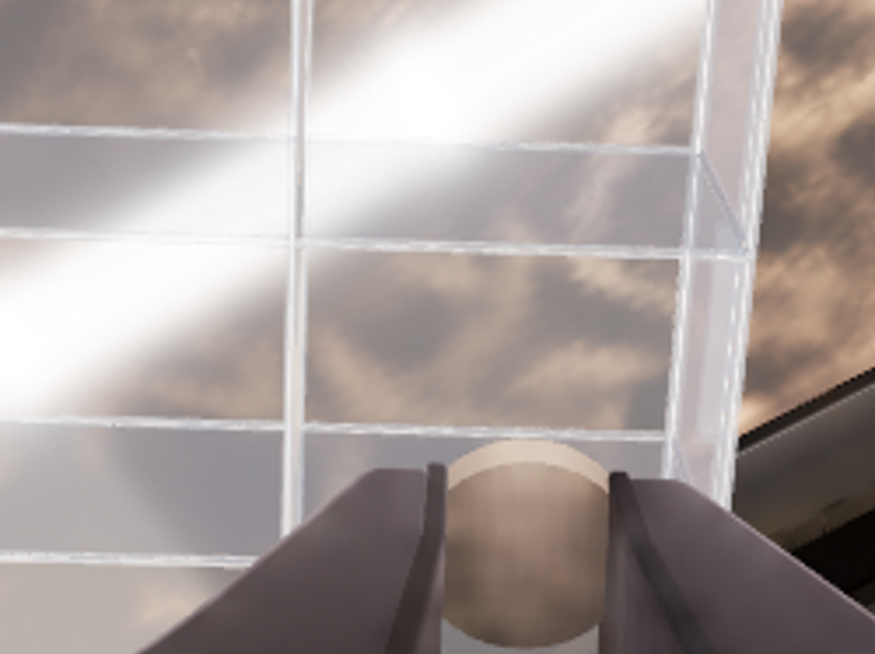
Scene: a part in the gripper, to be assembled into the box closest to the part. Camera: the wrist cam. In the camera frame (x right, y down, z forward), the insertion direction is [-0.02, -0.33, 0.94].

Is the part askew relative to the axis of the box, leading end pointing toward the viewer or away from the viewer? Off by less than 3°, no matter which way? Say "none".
none
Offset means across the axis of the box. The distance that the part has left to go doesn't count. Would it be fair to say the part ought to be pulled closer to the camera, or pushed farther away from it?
pushed
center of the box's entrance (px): (511, 412)
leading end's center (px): (523, 521)
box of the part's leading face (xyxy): [418, 428, 628, 609]
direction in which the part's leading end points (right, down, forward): [0.00, -0.35, 0.94]
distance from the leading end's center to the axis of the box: 5.9 mm
